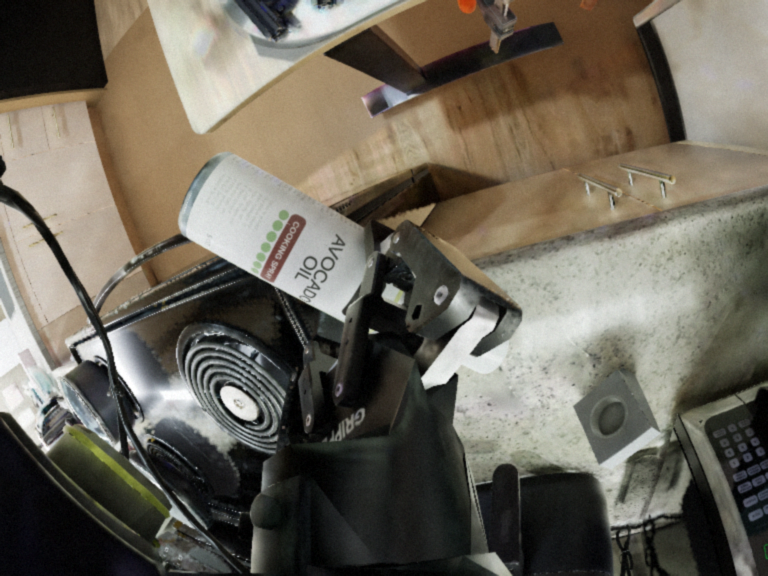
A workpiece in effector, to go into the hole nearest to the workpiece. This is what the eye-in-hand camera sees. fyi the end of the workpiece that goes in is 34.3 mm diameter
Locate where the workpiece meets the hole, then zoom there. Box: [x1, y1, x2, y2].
[280, 180, 670, 570]
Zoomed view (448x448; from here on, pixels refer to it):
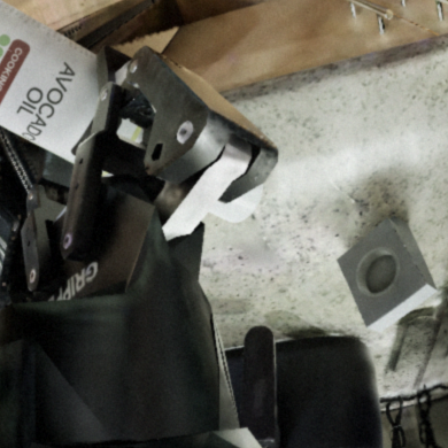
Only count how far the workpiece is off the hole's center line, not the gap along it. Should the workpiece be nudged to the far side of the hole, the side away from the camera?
No
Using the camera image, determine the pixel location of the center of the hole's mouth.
(377, 271)
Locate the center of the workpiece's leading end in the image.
(243, 197)
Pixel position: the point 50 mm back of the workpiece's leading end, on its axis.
(180, 162)
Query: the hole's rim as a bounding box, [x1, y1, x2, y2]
[358, 250, 396, 293]
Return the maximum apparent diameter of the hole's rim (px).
45 px
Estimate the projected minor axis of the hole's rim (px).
35 px
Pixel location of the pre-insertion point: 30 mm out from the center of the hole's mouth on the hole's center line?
(361, 263)
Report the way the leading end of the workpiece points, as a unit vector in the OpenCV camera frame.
[0.83, 0.47, 0.30]
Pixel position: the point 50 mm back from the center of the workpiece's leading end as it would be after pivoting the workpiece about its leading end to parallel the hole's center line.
(181, 162)
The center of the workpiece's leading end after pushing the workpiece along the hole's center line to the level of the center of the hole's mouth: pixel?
(364, 264)
